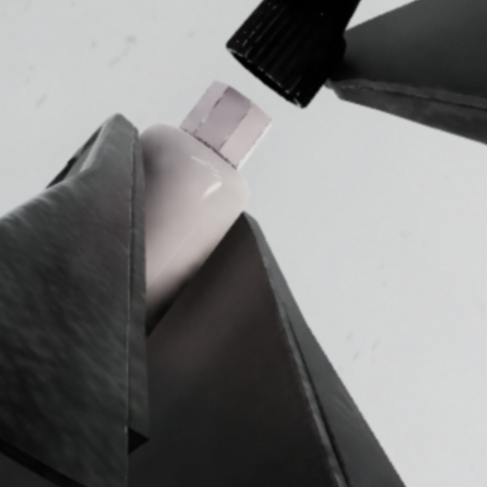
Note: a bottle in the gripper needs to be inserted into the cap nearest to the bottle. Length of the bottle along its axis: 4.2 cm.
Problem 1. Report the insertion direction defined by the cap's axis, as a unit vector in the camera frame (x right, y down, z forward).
[0.62, -0.78, -0.03]
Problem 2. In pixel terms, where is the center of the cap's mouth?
x=264, y=78
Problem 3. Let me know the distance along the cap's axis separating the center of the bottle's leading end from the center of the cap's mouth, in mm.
4.9
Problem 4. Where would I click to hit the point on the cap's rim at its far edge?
x=261, y=81
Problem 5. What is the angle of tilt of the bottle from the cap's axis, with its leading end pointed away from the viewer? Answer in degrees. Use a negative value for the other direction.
7
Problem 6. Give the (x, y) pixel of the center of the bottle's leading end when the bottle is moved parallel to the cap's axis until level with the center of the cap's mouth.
x=262, y=79
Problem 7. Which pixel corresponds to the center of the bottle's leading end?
x=243, y=103
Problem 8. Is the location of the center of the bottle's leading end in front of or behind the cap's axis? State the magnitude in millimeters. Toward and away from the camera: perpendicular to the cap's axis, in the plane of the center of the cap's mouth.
Unclear from this view: somewhere between 1.0 mm in front and 10.0 mm behind. I'd look again from closer, or from another side.
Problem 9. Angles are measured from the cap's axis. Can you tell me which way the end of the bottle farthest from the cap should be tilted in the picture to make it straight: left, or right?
Left
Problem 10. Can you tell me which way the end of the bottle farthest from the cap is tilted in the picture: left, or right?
Right
